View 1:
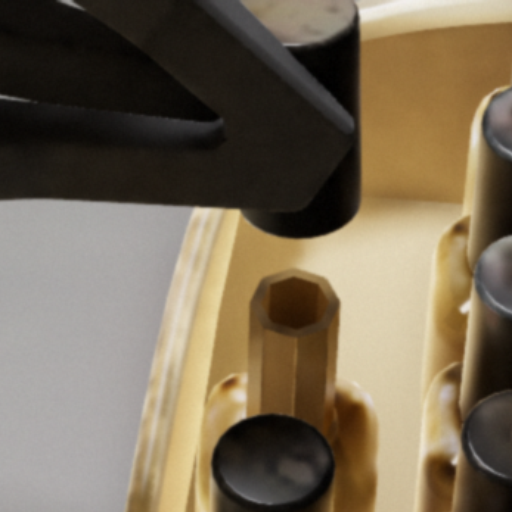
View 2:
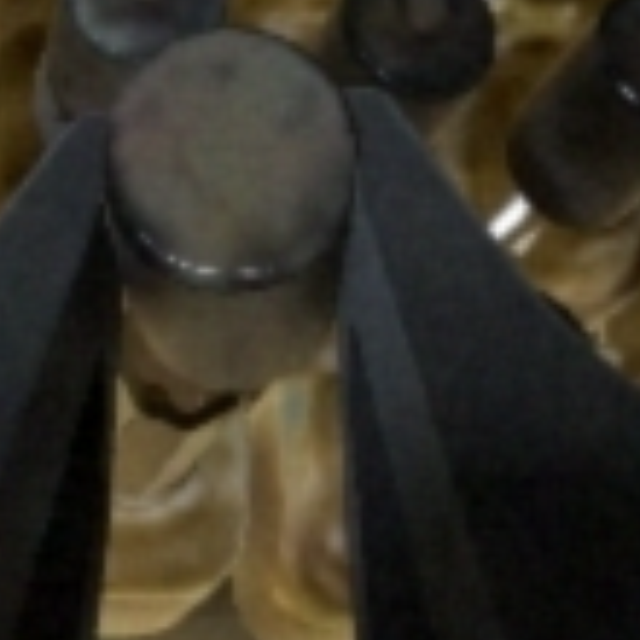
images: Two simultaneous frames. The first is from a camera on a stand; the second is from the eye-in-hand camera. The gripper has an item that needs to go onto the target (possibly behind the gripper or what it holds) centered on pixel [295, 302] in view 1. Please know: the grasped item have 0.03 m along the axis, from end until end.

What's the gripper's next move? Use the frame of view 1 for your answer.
Tilt the item's top 3 degrees right and 13 degrees towards the camera, pivoting on its bottom. Then push it straight on.
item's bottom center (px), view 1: (299, 205)
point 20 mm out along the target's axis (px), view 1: (299, 203)
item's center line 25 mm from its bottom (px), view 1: (295, 41)
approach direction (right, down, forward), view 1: [-0.01, 0.60, 0.80]
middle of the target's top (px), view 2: (184, 352)
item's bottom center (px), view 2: (235, 277)
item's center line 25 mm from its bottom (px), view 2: (230, 172)
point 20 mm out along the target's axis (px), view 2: (233, 277)
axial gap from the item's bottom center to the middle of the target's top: 20 mm
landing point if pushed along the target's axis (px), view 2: (186, 352)
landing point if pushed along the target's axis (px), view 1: (295, 303)
